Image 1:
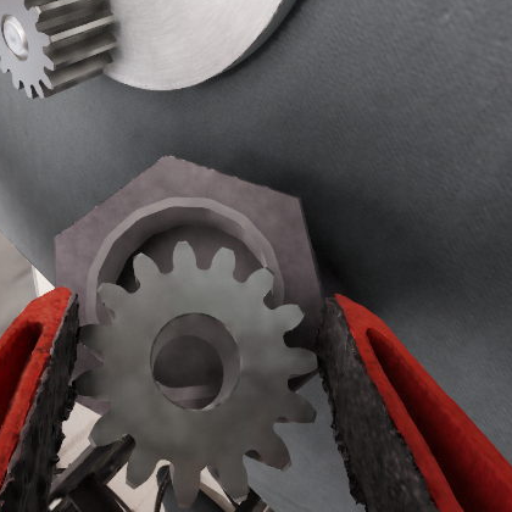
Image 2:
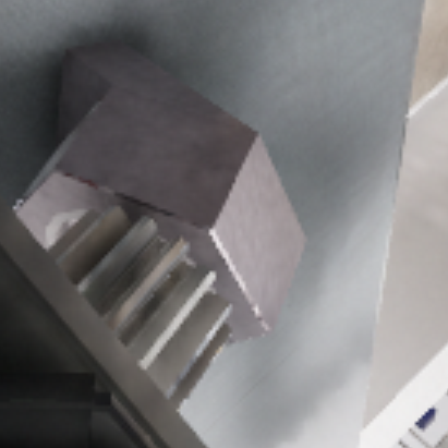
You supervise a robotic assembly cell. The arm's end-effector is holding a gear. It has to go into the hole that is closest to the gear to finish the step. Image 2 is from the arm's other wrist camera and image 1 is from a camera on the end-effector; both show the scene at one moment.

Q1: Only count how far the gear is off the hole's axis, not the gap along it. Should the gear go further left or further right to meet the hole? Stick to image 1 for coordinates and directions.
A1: left
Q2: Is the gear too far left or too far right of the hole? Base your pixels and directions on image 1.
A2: right
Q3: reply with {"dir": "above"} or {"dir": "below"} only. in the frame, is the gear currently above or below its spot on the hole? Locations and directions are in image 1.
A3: {"dir": "below"}
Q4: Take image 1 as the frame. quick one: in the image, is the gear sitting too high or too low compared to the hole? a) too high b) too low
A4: b
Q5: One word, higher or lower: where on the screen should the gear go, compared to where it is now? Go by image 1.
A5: higher
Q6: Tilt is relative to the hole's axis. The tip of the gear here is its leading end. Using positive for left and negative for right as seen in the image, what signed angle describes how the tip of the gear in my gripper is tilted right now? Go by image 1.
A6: 12°
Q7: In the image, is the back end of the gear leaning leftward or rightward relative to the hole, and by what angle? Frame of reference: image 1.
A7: Rightward, 12°
